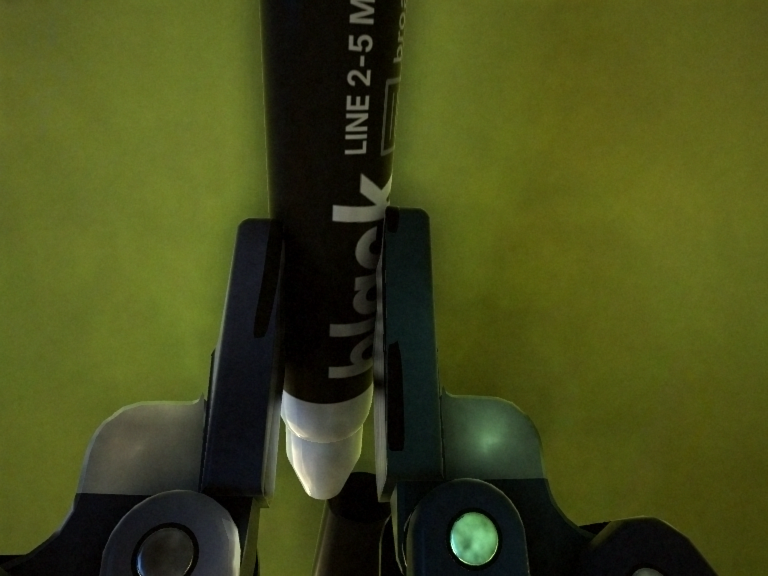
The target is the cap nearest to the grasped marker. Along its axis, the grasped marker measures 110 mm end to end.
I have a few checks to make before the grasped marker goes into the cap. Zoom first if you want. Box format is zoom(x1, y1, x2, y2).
zoom(180, 256, 500, 576)
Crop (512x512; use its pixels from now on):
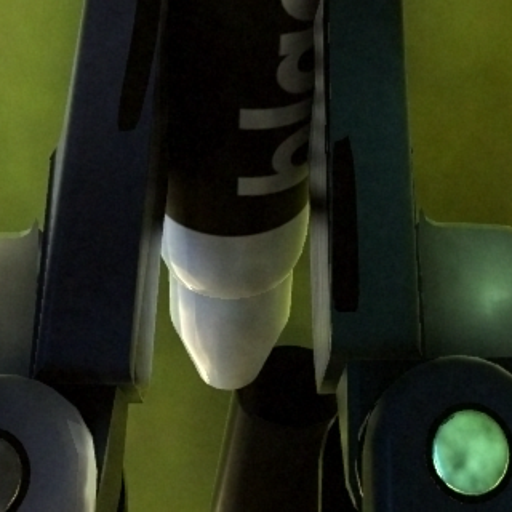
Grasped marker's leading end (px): (229, 363)
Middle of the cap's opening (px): (292, 385)
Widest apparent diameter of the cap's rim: 110 px
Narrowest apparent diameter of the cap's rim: 81 px
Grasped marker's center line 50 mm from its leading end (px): (237, 9)
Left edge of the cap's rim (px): (236, 380)
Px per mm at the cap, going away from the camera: 5.5
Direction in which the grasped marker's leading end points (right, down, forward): [-0.07, 0.87, 0.48]
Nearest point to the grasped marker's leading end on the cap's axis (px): (296, 354)
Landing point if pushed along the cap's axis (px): (226, 395)

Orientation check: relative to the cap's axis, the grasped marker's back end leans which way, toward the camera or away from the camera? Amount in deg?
Toward, 8°

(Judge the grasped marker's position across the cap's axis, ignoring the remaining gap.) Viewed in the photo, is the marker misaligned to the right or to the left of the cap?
Left

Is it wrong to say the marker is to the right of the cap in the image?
Yes

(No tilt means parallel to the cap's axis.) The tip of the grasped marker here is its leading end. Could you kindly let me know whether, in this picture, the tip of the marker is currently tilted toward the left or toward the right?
The tip is tilted toward the right.

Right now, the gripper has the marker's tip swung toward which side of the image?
Right

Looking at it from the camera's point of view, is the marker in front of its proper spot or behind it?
front

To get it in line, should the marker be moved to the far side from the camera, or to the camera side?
To the far side from the camera, 3 mm.
